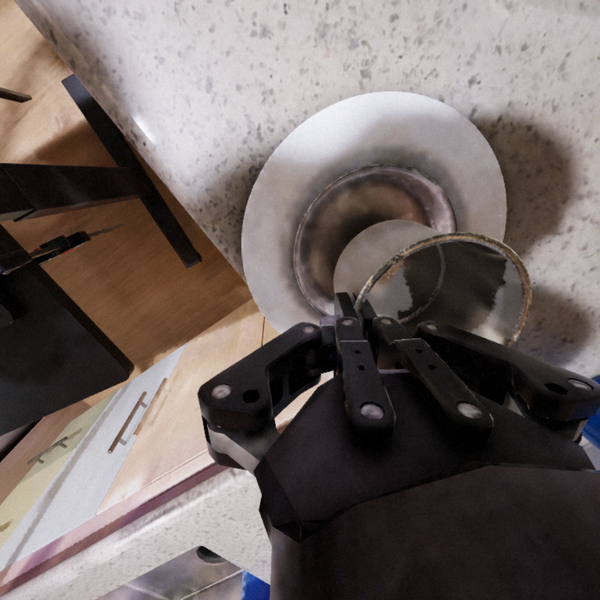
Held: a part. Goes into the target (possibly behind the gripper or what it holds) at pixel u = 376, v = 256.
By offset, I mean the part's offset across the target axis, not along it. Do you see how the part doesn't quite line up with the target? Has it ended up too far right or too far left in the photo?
It's ended up too far right.
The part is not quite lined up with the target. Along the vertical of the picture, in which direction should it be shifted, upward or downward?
Upward
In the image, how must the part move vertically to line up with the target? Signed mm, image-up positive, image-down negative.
+16.6 mm
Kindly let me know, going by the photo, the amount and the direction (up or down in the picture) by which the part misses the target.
Down, 16.6 mm
